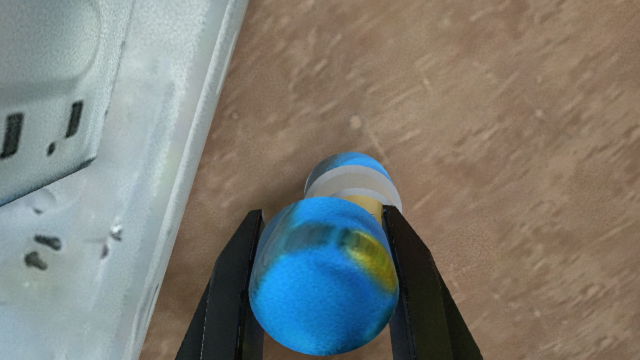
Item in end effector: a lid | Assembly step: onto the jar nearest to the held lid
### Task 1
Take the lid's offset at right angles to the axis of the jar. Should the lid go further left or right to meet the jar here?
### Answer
right

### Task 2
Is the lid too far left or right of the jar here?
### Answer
left

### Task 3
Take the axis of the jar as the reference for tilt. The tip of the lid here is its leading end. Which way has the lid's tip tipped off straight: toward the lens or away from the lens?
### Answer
Toward the lens, by 7°.
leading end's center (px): (323, 254)
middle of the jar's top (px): (355, 234)
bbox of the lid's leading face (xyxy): [258, 195, 388, 307]
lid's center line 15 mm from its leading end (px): (323, 290)
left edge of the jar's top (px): (307, 238)
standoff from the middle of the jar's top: 1.2 cm
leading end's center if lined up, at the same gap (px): (359, 251)
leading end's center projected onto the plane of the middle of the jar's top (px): (323, 236)
